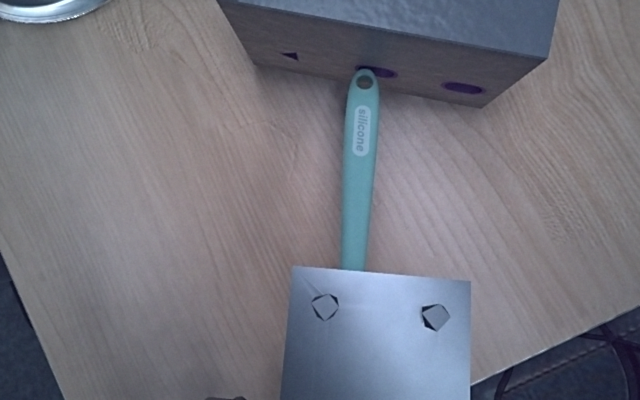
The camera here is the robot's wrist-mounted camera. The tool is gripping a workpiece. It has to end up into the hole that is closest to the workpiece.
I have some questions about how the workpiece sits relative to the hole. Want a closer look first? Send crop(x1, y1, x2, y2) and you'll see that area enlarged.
crop(330, 20, 490, 180)
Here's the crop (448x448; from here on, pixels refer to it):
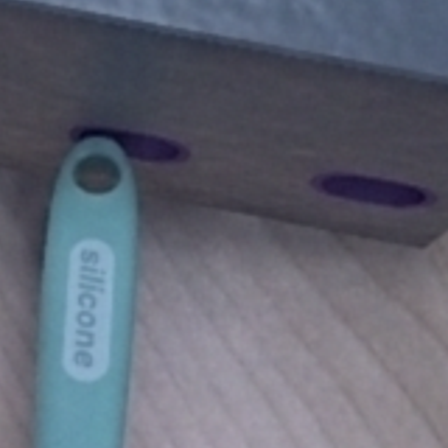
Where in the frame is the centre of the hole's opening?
x=129, y=145
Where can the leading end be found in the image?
x=98, y=141
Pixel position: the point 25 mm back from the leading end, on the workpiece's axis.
x=90, y=277
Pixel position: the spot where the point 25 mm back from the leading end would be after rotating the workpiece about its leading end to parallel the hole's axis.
x=67, y=288
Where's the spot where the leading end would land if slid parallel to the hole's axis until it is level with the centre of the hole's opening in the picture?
x=98, y=139
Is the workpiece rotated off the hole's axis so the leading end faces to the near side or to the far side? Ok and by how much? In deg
14° to the far side
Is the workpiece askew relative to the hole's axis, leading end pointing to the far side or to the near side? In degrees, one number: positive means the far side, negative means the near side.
+14
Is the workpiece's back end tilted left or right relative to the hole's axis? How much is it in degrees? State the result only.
8° right
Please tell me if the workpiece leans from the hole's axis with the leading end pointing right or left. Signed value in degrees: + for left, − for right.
+8
